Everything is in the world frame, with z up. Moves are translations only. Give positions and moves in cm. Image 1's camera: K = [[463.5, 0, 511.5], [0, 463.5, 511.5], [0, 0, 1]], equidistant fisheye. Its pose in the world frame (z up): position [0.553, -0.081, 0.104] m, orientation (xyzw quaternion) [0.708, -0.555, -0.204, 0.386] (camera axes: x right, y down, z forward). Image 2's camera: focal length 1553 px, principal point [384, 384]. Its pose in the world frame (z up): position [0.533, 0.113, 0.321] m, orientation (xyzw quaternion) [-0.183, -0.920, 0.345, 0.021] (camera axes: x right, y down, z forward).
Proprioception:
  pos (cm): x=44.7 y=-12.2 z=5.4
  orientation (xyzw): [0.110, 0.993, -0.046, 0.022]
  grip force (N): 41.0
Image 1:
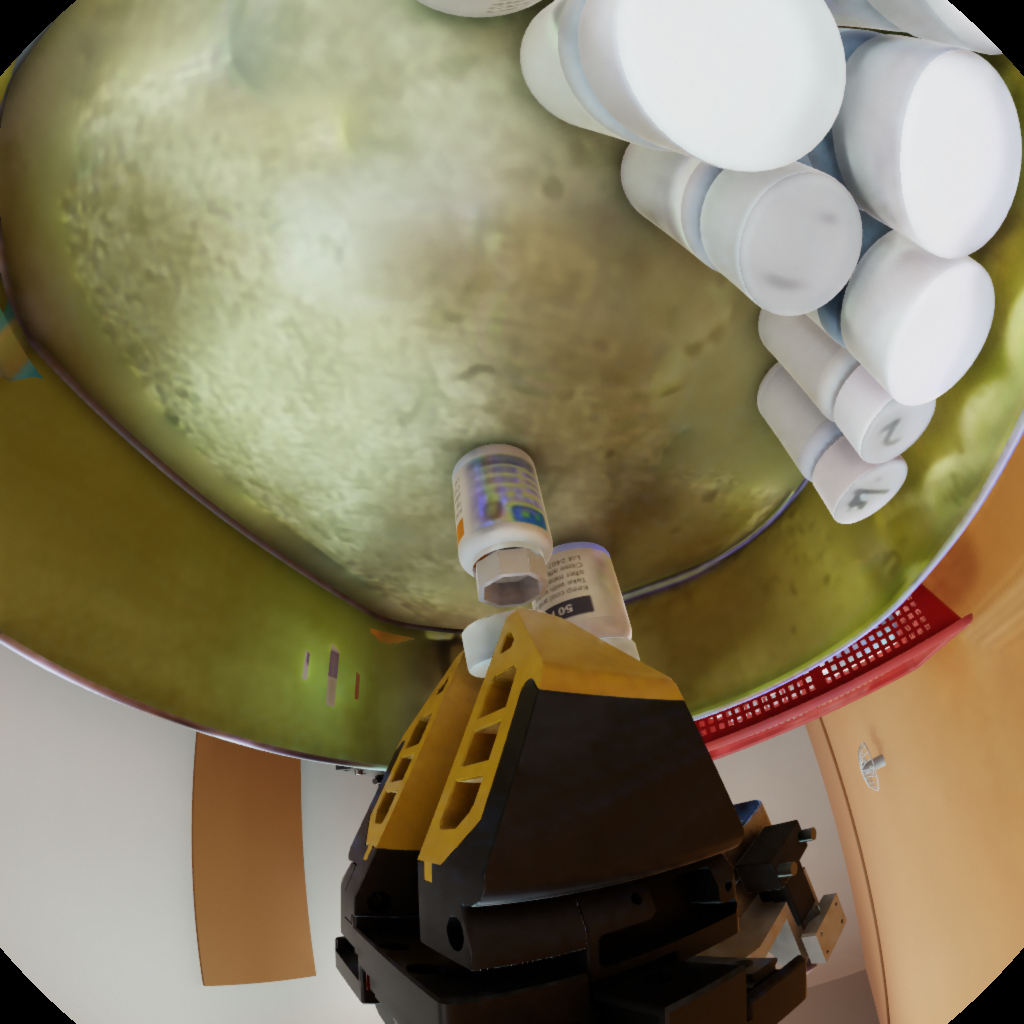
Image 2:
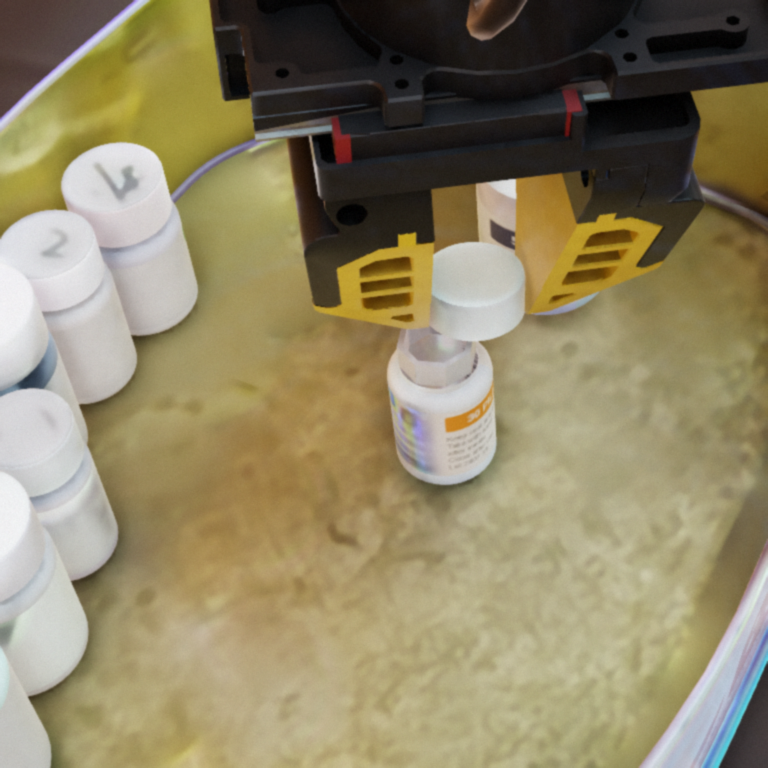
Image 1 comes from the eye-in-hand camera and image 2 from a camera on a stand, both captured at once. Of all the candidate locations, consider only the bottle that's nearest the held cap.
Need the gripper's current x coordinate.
44.7
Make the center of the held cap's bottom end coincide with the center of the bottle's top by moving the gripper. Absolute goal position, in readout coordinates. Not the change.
x=45.7 y=-12.1 z=4.9
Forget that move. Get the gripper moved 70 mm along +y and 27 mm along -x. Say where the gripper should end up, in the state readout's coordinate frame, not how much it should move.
x=42.0 y=-5.2 z=5.4
